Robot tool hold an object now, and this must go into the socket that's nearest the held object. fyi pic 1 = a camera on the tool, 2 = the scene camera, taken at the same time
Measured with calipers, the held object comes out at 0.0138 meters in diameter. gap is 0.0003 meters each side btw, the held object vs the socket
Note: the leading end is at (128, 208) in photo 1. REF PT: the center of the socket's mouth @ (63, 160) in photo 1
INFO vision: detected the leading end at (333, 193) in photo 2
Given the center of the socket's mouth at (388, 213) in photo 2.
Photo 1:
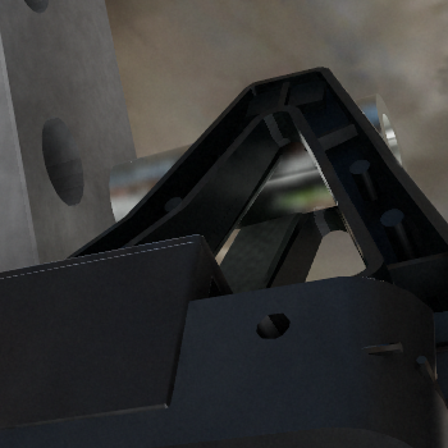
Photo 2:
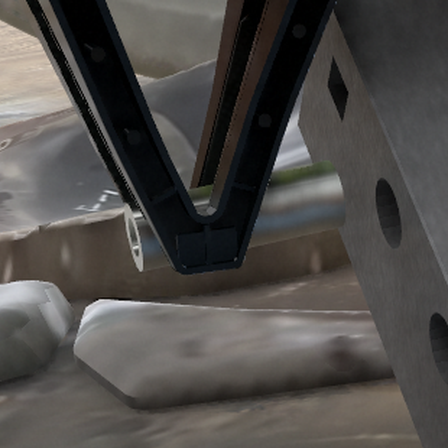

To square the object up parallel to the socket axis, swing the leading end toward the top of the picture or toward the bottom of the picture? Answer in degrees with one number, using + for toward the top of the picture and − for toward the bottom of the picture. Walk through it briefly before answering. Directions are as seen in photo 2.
Leading end at (333, 193)
30 mm back along its center line: (192, 224)
If it were straight, that would be at (191, 222)
The difference has a component of 1.9 px toward the bottom of the picture
At about 5.03 px/mm, that's 1.9 / 5.03 = 0.4 mm
Its tail end leans asin(0.4 / 30) = 1° that way, so its leading end points toward the top of the picture
=> -1
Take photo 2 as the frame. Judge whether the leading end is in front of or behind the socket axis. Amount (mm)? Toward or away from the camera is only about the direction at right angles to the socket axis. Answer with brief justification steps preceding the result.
Photo 2: leading end at (333, 193), socket at (388, 213)
Photo 1: leading end at (128, 208), socket at (63, 160)
Let g be the gap along the axis, d the offset away from photo 2's camera, and s the offset downward in photo 2
s ≈ -6.2 mm
In photo 2 it looks 10.0 mm out along the axis: 0.95 g + 0.3 d = 10.0
In photo 1 it looks 9.6 mm across the axis (down is positive): 0.68 d - 0.73 s = 9.6
Solving: g = 8.2 mm, d = 7.5 mm
=> Behind, 7.5 mm
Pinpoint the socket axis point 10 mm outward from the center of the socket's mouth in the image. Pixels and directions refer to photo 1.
(120, 145)
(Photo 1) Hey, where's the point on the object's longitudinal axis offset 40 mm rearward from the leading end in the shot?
(378, 143)
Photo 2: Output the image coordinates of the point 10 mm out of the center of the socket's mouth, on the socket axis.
(341, 223)
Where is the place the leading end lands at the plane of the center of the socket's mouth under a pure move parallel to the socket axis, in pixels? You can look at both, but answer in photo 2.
(371, 186)
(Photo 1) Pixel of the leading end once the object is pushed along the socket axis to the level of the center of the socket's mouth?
(82, 219)
